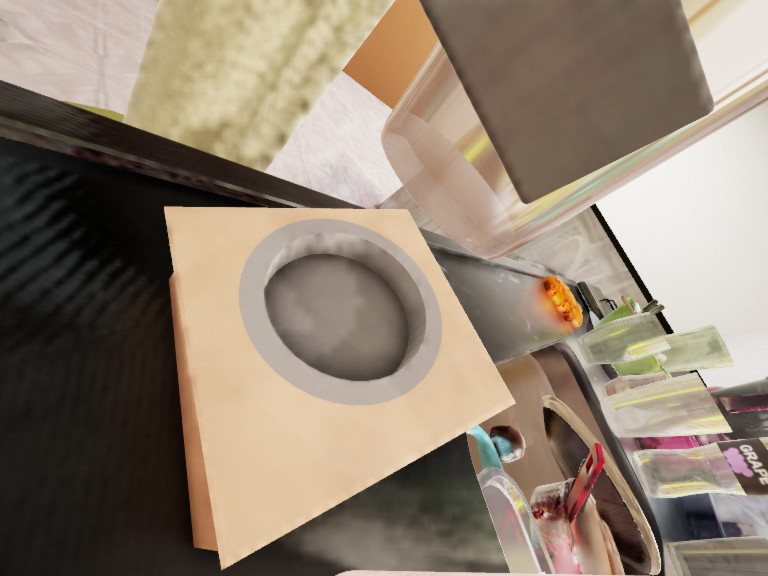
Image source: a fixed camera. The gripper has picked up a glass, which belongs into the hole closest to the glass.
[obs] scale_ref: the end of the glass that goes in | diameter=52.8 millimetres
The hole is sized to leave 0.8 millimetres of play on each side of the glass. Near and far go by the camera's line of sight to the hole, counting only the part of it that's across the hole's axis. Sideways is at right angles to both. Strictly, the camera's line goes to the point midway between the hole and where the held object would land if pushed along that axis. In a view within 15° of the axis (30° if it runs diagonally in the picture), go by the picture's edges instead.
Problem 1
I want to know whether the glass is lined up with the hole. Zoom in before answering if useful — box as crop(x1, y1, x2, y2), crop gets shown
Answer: crop(120, 110, 580, 570)
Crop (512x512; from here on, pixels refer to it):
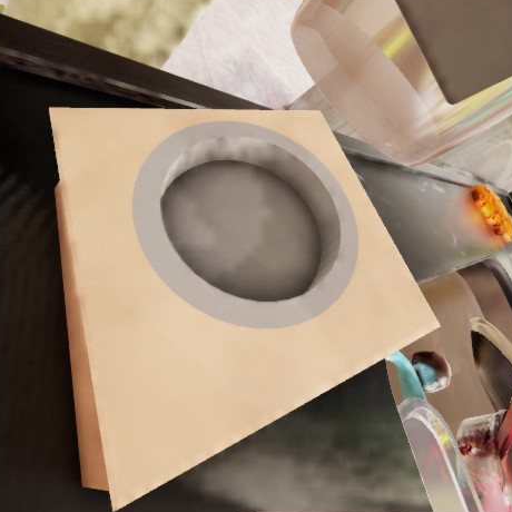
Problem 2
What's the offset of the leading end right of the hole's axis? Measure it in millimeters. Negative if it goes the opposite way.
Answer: 4.2
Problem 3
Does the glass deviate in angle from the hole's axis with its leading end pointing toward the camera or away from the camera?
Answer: toward
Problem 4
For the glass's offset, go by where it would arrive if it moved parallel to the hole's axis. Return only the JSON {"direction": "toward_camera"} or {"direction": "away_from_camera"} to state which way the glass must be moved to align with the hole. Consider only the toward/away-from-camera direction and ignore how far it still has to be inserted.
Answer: {"direction": "toward_camera"}
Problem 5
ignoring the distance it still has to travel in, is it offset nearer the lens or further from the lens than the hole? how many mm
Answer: further from the lens, 25.9 mm
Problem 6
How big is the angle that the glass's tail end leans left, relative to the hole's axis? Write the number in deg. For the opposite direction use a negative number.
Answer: -11
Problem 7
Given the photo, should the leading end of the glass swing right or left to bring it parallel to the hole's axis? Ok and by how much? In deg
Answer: right, 11°
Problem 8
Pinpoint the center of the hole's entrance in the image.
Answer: (259, 208)
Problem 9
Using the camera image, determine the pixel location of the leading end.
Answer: (360, 92)
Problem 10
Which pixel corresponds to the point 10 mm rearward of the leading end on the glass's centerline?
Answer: (389, 65)
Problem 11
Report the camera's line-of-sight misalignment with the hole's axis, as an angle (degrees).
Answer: 37°
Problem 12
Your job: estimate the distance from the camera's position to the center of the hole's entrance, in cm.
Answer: 10.1 cm
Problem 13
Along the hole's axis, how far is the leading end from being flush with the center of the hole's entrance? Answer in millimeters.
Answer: 33.7 mm
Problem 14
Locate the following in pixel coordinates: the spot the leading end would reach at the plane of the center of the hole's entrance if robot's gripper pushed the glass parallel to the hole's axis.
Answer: (305, 166)
